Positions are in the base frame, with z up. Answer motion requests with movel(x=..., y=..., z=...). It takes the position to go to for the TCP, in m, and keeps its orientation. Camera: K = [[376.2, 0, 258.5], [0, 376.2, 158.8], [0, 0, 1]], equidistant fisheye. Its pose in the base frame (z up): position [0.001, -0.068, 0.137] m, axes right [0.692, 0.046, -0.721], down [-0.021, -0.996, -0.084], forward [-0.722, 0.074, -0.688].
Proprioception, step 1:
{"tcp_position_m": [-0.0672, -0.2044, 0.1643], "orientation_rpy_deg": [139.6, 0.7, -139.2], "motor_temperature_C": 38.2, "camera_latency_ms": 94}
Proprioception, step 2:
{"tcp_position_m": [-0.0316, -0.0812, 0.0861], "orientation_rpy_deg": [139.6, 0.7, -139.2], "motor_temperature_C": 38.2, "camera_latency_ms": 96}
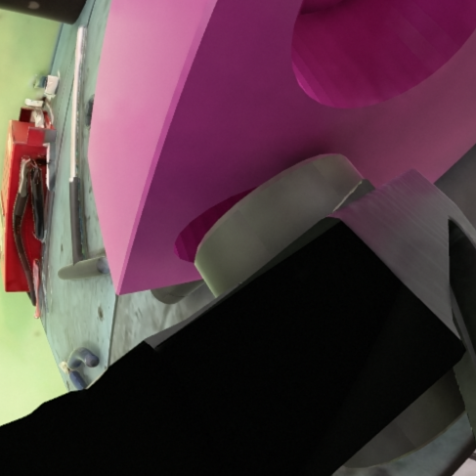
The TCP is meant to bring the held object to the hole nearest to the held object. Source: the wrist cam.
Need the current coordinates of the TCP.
[-0.0316, -0.0812, 0.0861]
